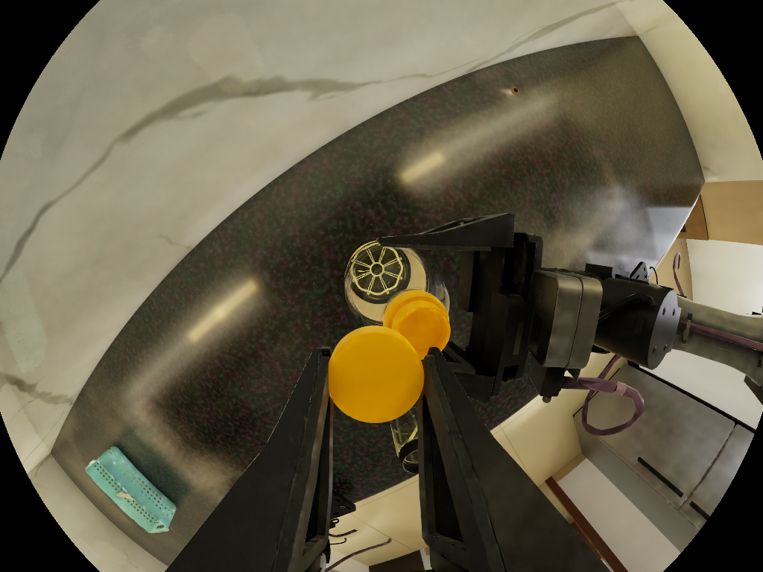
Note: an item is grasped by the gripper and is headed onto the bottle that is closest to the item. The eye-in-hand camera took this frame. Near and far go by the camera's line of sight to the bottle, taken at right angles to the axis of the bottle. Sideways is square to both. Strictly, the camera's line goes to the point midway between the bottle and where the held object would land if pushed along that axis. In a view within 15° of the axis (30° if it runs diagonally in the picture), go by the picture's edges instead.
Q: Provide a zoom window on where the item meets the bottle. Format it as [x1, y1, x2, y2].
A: [250, 270, 480, 500]
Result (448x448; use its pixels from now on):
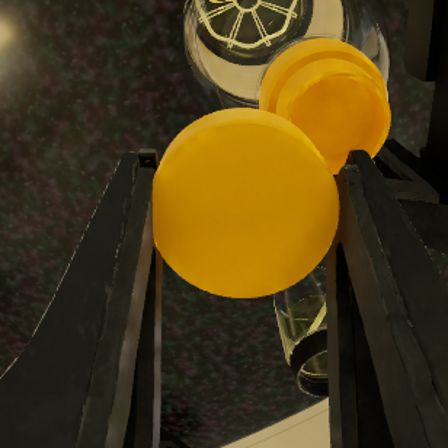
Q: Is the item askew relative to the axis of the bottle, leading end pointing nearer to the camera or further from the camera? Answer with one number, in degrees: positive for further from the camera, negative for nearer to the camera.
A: 10
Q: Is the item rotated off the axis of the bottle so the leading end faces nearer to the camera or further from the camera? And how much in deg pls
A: Further, 10°
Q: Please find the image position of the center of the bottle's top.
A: (338, 124)
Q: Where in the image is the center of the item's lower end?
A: (241, 192)
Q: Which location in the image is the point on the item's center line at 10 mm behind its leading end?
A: (243, 210)
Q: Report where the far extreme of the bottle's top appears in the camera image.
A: (357, 170)
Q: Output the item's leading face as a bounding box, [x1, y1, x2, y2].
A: [155, 107, 326, 270]
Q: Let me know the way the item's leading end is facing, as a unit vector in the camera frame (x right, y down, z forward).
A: [-0.06, 0.02, 1.00]
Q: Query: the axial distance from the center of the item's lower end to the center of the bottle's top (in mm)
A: 28 mm
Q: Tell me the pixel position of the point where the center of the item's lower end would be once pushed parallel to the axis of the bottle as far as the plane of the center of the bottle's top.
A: (232, 135)
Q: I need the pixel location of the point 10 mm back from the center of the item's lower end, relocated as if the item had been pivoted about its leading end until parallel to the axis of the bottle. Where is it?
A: (246, 220)
